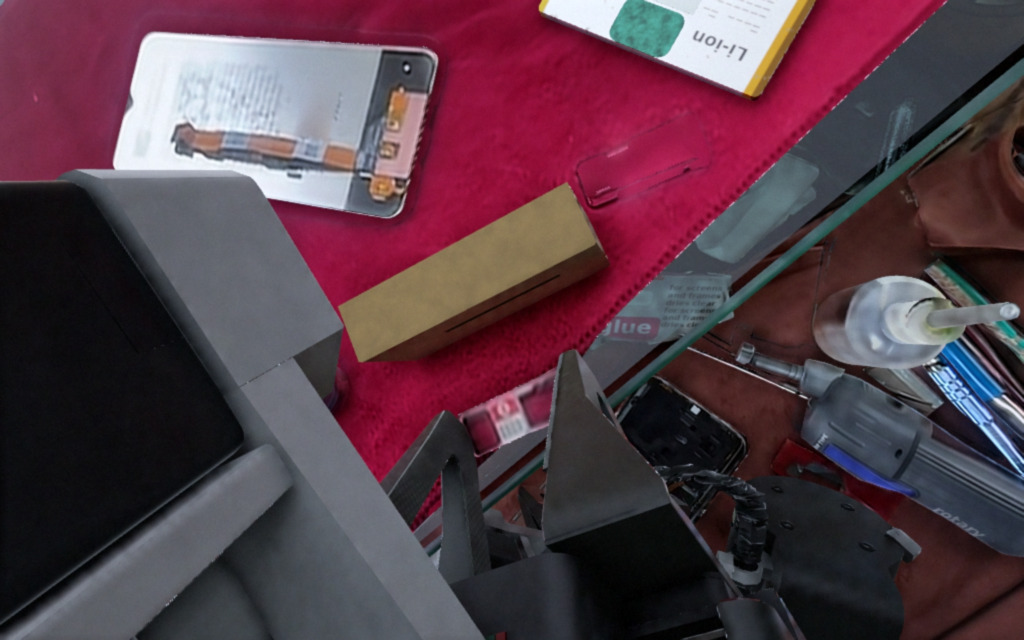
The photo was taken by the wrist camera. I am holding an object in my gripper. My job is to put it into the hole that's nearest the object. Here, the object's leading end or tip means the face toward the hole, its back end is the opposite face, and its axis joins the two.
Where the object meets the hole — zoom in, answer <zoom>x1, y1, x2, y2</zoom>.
<zoom>300, 200, 620, 520</zoom>
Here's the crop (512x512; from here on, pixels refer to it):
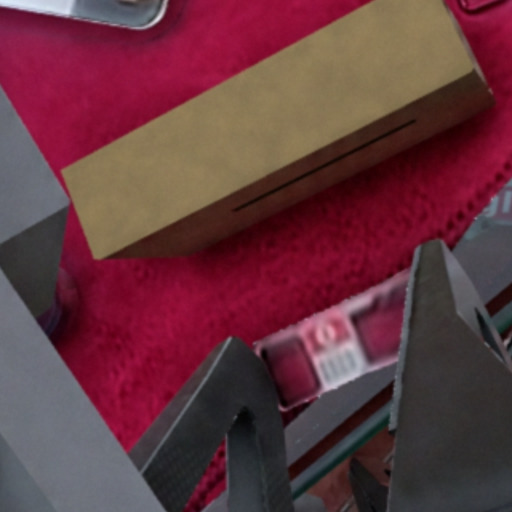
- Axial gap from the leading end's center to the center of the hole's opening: 27.2 mm
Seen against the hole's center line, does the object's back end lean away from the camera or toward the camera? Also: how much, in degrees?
1 degree away
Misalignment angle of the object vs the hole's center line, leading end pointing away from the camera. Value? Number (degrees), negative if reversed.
-1
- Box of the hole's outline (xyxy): [229, 118, 417, 211]
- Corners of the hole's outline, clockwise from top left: (229, 211), (414, 118), (417, 121), (235, 211)
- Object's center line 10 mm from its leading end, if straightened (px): (360, 346)
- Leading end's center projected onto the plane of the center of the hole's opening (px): (286, 175)
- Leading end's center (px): (339, 299)
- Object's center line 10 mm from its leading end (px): (360, 346)
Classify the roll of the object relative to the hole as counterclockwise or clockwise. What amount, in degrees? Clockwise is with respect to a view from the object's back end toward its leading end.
4 degrees counterclockwise
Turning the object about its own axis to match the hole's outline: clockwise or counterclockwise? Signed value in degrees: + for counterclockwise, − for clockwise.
-4
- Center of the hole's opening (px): (321, 167)
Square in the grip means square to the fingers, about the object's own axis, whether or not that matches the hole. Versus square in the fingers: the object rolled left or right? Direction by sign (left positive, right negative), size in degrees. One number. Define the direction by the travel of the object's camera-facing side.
0
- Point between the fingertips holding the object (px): (338, 311)
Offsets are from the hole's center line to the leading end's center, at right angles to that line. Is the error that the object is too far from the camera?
No
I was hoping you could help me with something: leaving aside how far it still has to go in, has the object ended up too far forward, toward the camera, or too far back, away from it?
forward
